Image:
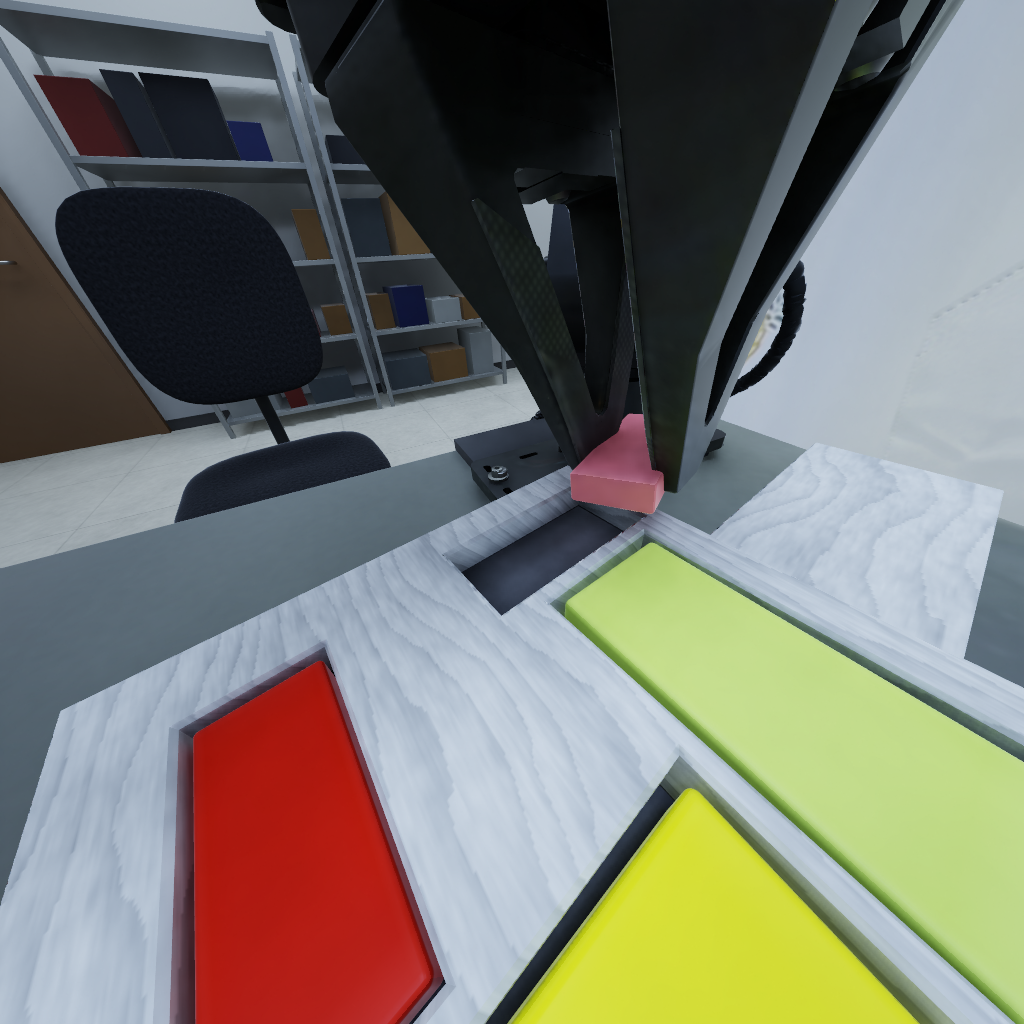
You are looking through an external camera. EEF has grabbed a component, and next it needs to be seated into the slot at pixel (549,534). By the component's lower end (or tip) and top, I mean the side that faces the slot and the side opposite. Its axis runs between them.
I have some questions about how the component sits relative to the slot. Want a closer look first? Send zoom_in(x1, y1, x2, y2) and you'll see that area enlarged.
zoom_in(290, 240, 810, 760)
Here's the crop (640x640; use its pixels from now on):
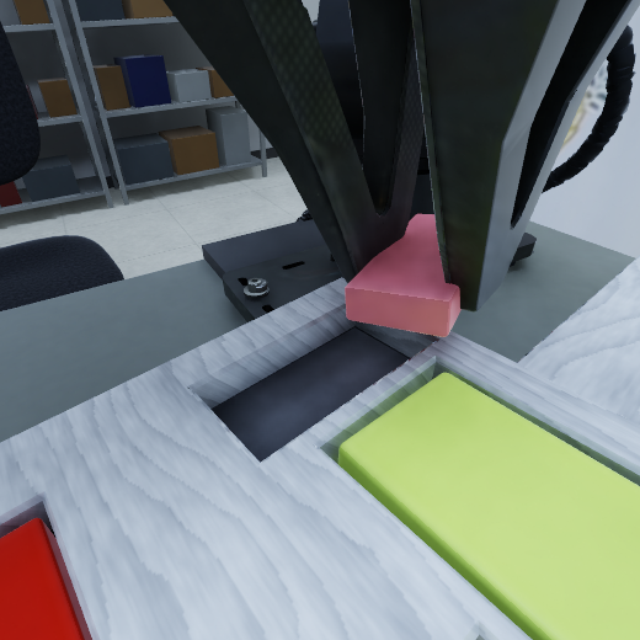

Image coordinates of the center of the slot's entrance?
(318, 362)

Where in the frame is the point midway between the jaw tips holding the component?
(420, 286)

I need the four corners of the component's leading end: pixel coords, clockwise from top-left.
(414, 241), (494, 246), (447, 340), (345, 321)

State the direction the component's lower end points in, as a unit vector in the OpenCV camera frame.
[0.15, 0.84, 0.53]

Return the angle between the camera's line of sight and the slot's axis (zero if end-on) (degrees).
49.1

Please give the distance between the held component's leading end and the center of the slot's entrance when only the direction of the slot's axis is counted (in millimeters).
7.5

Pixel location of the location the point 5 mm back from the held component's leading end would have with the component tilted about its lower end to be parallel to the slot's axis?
(431, 259)

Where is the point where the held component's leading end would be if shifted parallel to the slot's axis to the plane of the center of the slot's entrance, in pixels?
(421, 308)

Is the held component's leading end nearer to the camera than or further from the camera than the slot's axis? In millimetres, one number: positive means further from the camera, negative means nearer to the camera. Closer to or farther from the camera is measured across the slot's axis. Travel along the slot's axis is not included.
+23.1

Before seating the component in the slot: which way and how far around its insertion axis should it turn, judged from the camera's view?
clockwise 18.7°

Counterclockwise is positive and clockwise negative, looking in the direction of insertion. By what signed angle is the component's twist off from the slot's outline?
+18.7°

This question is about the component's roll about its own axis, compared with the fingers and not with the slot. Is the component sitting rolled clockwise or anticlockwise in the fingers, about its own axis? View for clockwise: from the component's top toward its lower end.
anticlockwise

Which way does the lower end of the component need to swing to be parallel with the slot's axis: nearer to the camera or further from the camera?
further

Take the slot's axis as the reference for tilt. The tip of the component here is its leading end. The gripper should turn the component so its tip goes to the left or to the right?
So the tip goes to the left.

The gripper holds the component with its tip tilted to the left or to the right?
The tip is tilted to the right.

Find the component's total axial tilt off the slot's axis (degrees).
7.2

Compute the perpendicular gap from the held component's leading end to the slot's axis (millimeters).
30.5
